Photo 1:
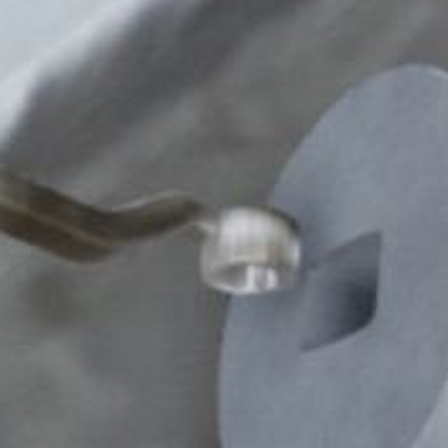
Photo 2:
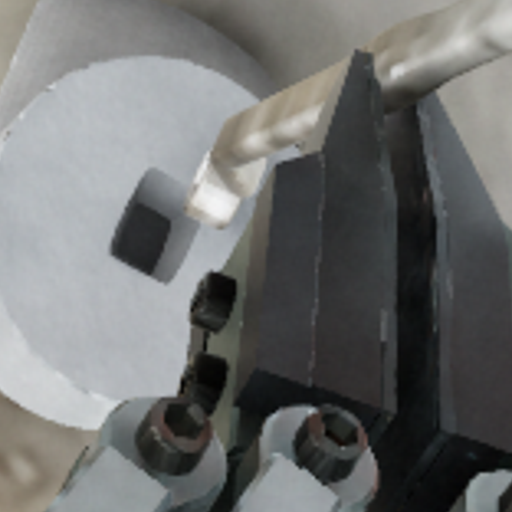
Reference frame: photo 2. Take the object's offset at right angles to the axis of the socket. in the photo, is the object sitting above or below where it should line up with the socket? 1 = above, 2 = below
1
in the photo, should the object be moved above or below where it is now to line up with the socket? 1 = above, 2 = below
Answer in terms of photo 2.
2
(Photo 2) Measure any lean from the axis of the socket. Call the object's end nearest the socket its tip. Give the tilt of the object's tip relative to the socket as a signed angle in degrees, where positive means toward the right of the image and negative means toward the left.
+2°
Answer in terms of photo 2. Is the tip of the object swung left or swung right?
It's swung right.
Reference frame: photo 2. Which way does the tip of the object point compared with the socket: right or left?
Right
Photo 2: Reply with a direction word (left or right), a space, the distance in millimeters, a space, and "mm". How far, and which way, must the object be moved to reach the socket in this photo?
left 6.9 mm
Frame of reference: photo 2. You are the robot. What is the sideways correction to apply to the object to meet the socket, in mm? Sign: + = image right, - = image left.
-6.9 mm
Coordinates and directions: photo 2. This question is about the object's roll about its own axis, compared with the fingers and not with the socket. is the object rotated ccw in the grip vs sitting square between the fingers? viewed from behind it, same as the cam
no
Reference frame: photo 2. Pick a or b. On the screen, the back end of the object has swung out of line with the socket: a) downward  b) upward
a
